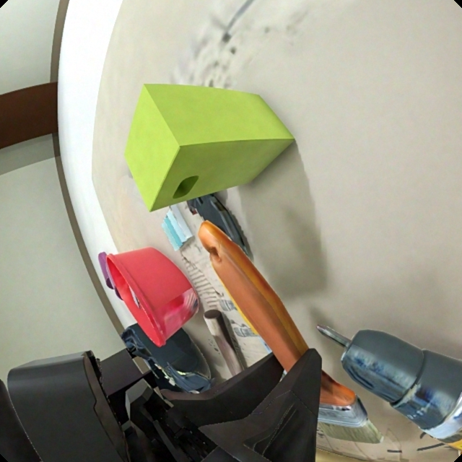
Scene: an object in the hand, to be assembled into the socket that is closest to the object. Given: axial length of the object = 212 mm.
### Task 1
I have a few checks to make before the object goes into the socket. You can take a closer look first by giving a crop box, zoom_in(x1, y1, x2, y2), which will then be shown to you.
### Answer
zoom_in(110, 100, 350, 340)
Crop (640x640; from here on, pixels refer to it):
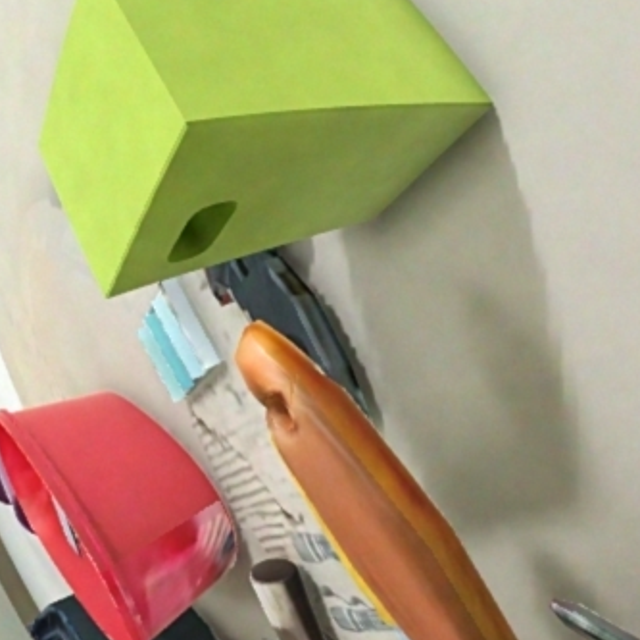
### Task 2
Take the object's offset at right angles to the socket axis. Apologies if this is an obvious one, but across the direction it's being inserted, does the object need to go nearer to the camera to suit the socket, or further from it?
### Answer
further
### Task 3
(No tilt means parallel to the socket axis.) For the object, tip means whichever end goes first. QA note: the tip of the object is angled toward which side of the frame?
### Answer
Left
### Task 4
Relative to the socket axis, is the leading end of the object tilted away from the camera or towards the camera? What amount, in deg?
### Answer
Towards, 3 degrees
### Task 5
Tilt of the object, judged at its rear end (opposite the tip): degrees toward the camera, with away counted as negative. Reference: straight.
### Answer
-3°
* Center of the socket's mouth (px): [200, 233]
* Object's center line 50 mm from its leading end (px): [385, 532]
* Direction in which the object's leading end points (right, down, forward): [-0.55, -0.83, 0.06]
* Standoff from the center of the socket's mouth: 25.2 mm
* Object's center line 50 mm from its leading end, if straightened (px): [373, 543]
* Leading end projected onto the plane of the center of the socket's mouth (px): [192, 225]
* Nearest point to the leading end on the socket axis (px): [254, 330]
